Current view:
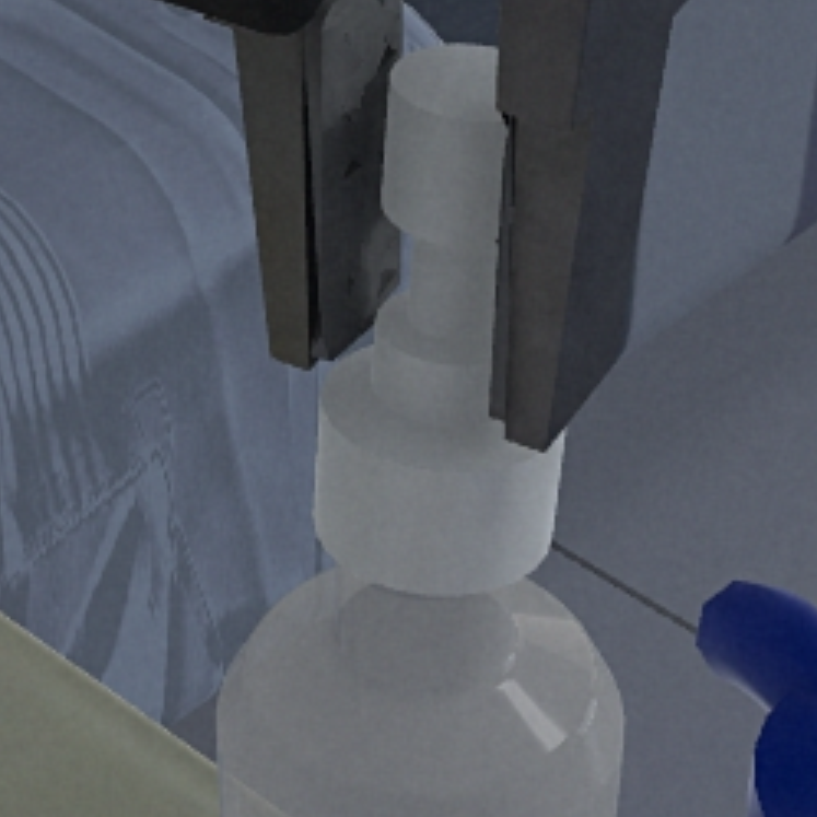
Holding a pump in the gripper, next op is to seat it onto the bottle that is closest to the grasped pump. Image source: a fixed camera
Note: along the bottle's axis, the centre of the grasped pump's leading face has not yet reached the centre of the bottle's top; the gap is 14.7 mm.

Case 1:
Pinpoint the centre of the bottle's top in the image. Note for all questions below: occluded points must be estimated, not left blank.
(423, 632)
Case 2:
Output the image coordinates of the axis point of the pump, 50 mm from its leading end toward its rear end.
(486, 81)
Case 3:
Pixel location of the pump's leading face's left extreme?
(312, 516)
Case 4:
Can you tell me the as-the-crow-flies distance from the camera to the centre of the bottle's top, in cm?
30.6 cm
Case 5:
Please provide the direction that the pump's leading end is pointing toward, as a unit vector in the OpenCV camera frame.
[-0.12, 0.77, 0.63]
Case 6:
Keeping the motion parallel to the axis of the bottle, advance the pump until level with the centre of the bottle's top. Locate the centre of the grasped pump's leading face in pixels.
(429, 631)
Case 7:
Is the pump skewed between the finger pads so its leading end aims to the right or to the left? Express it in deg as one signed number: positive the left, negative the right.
+0.7
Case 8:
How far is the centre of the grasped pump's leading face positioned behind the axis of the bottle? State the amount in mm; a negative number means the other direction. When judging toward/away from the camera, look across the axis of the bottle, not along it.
+0.3
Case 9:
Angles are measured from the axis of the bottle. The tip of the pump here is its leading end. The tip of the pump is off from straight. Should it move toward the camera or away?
away
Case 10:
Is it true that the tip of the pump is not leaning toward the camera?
No
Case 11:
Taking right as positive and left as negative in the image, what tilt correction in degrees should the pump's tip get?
4.2°
